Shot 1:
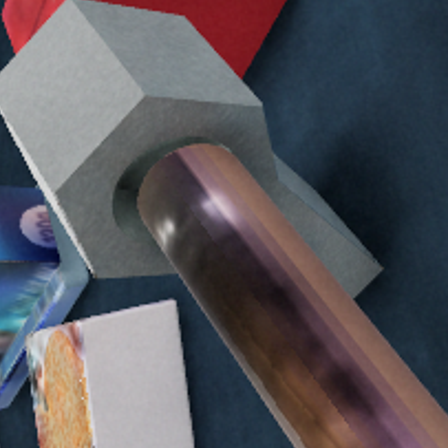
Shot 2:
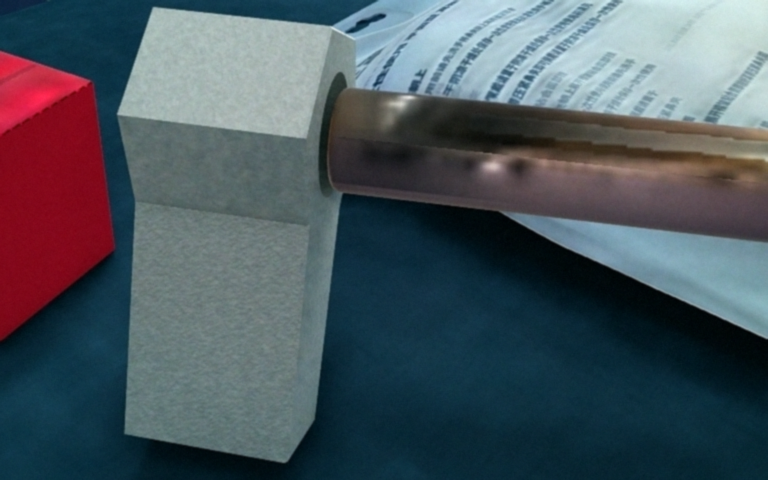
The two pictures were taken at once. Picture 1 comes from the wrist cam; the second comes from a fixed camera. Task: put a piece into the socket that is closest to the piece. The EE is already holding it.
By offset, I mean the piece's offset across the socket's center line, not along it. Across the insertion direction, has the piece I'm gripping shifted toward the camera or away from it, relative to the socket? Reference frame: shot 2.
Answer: It has shifted away from the camera.

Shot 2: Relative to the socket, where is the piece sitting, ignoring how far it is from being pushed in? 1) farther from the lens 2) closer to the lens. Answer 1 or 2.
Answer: 1

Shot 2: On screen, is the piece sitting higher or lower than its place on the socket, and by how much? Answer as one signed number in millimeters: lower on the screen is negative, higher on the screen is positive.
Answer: -0.7 mm

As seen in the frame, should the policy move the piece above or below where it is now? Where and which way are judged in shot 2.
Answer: Above
